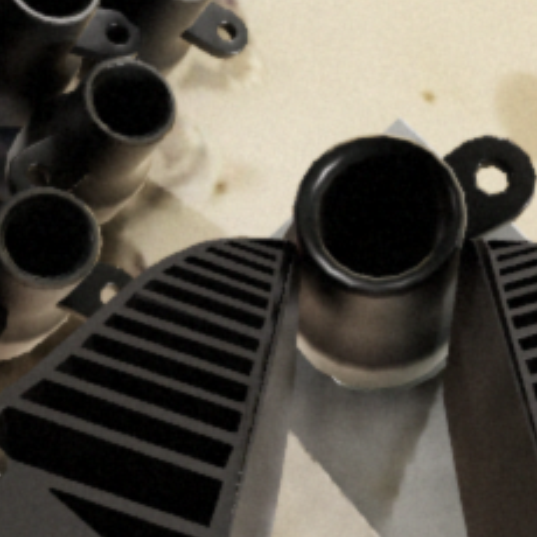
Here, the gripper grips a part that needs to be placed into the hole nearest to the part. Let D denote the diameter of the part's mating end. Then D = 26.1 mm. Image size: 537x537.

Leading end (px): (376, 295)
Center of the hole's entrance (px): (384, 298)
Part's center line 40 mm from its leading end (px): (379, 215)
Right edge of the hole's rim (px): (477, 293)
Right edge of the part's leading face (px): (468, 295)
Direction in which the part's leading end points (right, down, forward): [-0.07, 0.34, 0.94]
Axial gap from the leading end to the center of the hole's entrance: 4.1 mm
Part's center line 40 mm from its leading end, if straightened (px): (292, 199)
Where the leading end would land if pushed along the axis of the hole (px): (382, 302)
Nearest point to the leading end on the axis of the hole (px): (378, 290)
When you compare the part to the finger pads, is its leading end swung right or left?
Right
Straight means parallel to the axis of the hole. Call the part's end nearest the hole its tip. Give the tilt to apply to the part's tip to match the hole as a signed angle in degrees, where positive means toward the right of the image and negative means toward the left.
+14°
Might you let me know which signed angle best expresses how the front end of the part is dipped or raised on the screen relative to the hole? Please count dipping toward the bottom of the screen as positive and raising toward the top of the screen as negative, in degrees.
-3°
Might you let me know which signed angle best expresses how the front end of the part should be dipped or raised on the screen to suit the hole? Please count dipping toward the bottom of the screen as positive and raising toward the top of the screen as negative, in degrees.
+3°
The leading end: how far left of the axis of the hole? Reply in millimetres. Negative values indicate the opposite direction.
0.2
